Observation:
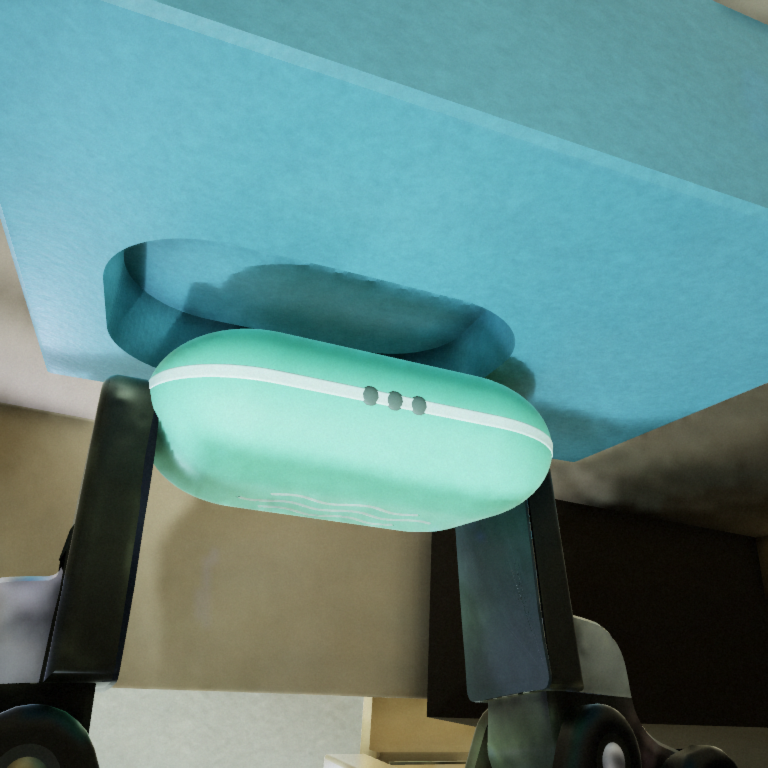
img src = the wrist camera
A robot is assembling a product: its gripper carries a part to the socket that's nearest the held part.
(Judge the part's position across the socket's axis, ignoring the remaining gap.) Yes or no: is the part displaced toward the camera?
No

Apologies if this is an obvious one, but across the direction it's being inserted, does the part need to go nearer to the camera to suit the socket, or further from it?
nearer

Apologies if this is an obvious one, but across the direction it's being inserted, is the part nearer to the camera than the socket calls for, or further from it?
further

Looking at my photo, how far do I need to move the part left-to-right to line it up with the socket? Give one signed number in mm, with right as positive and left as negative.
-7.4 mm
